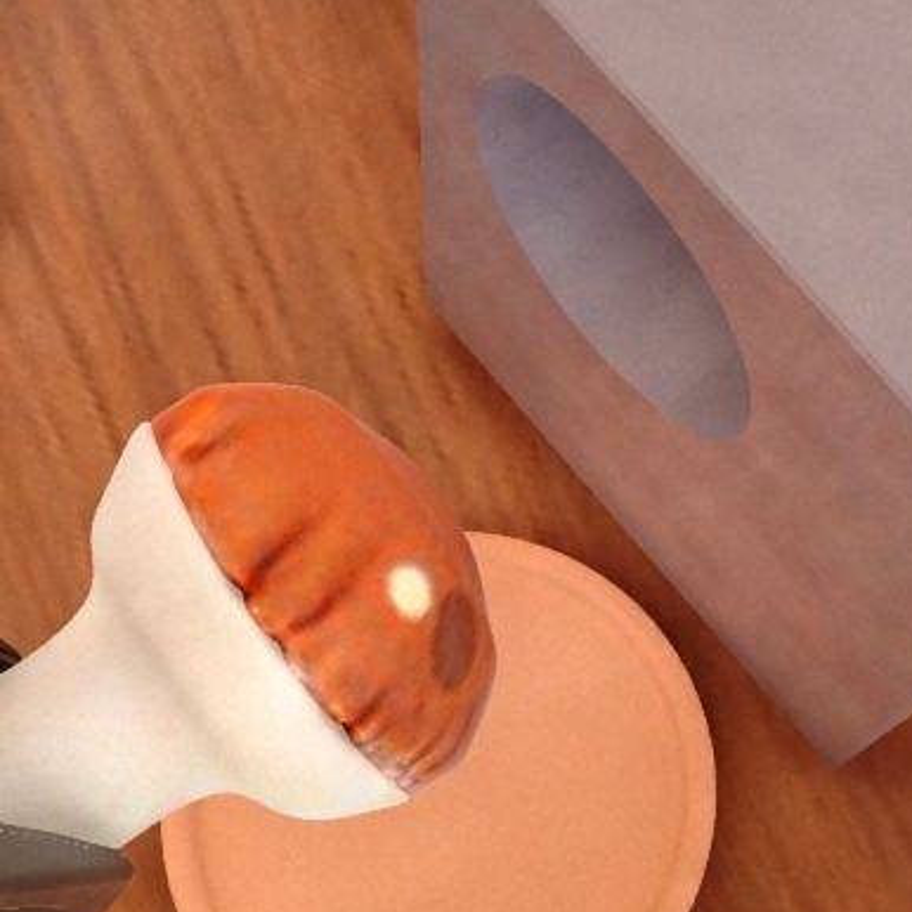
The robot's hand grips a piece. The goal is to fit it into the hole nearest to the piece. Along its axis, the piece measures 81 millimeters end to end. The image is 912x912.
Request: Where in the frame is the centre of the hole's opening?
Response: (607, 263)

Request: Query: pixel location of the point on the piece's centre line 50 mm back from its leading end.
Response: (38, 771)

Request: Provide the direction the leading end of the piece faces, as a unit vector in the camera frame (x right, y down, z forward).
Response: [0.79, -0.54, 0.29]

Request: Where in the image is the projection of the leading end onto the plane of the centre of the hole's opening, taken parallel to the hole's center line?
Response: (659, 339)

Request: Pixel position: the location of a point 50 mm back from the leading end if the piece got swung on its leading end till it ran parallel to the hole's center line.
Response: (55, 798)

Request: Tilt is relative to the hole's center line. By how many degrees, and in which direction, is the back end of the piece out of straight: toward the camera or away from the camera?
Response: 3.1°, away from the camera

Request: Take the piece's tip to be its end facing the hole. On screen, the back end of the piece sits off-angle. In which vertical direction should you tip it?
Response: Down

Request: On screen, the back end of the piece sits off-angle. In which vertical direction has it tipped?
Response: Up

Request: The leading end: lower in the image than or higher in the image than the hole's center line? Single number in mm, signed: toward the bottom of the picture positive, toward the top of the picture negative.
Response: 10.8
